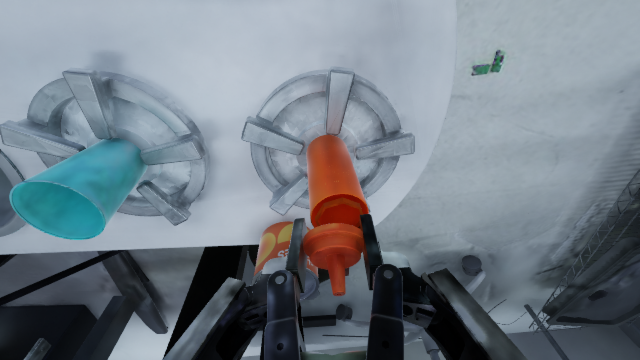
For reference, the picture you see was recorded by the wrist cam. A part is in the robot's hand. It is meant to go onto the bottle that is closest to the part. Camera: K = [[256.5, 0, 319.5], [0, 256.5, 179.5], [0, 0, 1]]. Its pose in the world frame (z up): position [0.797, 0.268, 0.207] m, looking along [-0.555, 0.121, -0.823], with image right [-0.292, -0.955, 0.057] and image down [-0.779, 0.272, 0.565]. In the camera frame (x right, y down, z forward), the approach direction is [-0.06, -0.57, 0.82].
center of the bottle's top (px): (340, 221)
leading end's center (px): (333, 239)
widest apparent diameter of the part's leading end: 62 px
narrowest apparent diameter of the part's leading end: 31 px
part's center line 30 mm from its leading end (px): (337, 294)
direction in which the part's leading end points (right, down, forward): [-0.02, -0.74, 0.67]
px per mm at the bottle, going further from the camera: 1.2
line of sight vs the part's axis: 61 deg
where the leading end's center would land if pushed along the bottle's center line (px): (332, 228)
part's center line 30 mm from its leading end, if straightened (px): (340, 287)
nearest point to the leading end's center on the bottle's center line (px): (342, 232)

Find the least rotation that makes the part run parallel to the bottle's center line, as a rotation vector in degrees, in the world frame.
[6, 12, 0]

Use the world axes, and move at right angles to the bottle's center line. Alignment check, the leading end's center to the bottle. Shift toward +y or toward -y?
-y

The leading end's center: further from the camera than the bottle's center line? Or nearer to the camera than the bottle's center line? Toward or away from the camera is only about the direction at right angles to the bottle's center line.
further

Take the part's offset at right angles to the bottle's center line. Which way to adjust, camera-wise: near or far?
Near.

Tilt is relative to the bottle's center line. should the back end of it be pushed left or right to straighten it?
right

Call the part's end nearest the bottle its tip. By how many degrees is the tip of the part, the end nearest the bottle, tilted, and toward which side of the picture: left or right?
4° to the right

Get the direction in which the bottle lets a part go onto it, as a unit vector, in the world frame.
[0.00, 0.00, -1.00]

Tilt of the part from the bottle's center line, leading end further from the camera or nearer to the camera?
nearer

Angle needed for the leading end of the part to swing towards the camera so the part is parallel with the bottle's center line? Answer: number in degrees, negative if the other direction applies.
-13
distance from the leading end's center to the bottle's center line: 7 mm
